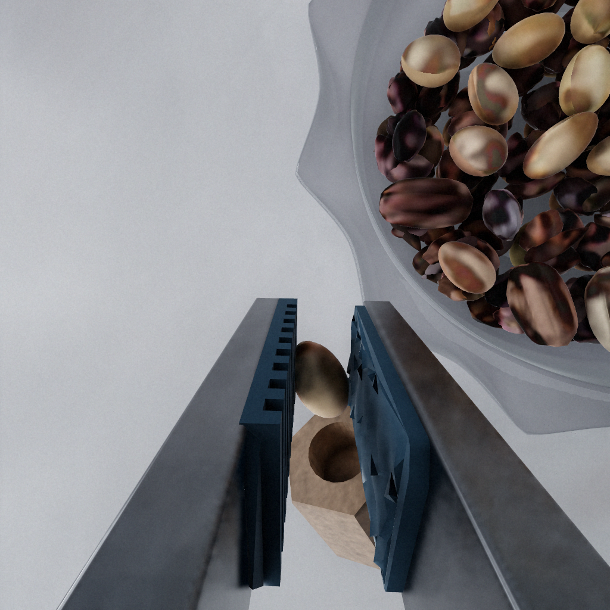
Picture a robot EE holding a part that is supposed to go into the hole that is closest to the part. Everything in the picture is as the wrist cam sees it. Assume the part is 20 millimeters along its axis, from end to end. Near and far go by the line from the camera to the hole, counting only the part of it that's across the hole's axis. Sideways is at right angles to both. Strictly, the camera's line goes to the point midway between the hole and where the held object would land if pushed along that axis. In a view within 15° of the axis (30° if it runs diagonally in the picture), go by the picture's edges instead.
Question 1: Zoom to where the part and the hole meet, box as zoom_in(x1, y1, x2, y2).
zoom_in(250, 350, 480, 580)
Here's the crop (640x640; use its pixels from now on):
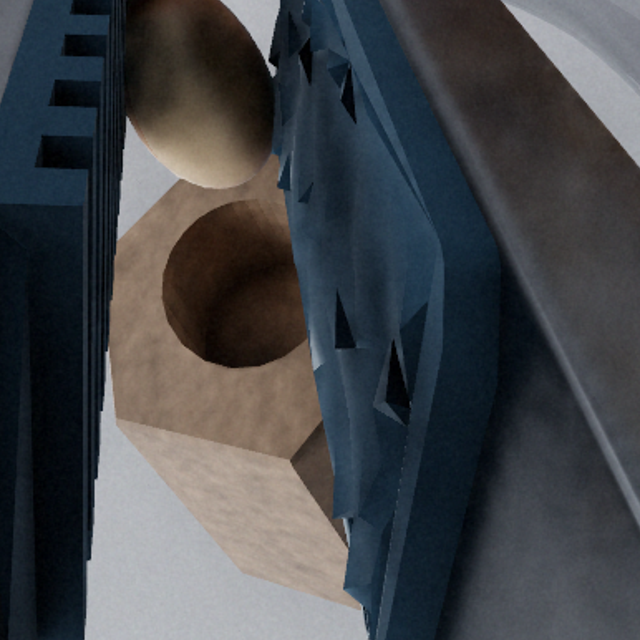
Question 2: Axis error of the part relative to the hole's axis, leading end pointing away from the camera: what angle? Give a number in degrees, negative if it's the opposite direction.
-7
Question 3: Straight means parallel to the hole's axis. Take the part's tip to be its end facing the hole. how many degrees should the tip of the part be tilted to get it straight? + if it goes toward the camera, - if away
-7°
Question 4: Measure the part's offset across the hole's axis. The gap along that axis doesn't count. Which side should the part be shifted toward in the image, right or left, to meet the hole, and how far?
Left, 4 mm
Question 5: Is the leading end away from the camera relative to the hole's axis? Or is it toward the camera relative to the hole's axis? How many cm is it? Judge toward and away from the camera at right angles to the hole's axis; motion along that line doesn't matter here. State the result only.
toward, 0.2 cm
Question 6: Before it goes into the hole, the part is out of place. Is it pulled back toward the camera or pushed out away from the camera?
Pulled back
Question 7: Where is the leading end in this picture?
(233, 170)
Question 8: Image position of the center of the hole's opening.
(242, 278)
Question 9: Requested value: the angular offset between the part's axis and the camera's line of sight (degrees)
49 deg
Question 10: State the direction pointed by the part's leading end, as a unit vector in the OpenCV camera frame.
[0.37, 0.85, 0.37]
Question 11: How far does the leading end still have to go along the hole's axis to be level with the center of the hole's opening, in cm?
1.6 cm
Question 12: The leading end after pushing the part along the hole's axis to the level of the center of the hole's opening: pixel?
(290, 273)
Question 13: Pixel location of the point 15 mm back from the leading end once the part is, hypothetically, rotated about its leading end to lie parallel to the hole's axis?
(169, 53)
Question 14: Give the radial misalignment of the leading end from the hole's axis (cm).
0.5 cm
